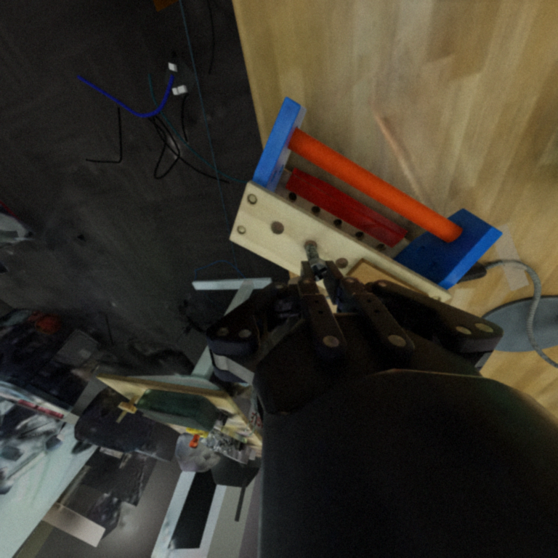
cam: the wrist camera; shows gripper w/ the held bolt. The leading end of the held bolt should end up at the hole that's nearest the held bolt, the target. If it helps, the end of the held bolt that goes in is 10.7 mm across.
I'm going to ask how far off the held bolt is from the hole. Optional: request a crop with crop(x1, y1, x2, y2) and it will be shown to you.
crop(270, 200, 370, 300)
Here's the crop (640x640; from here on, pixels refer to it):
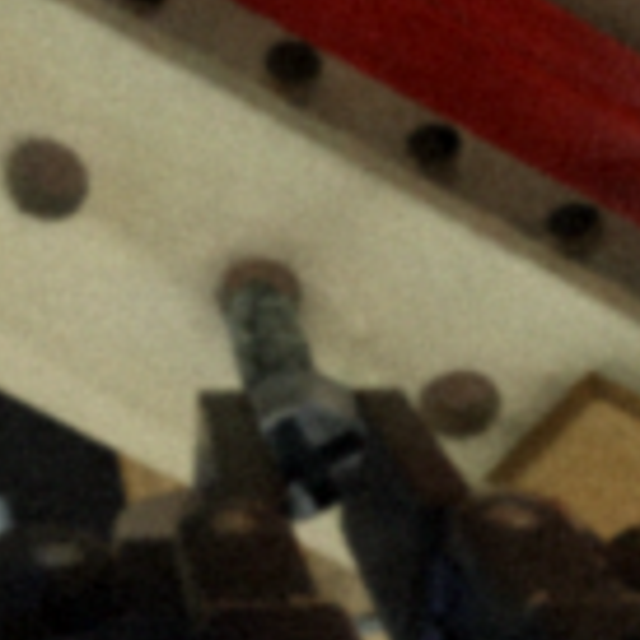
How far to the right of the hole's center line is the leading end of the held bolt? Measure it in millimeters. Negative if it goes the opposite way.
-0.9
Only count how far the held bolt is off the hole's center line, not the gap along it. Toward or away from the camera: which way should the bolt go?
Away from the camera
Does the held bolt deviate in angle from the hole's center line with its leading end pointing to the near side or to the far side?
far side
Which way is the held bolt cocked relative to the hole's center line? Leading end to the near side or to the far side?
far side
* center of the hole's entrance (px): (259, 296)
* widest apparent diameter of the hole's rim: 84 px
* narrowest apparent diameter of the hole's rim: 72 px
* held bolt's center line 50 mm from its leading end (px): (304, 459)
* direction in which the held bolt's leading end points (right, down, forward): [0.00, -0.57, 0.82]
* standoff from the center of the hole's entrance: 4.7 mm
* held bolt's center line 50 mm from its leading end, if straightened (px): (222, 476)
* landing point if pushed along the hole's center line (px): (256, 283)
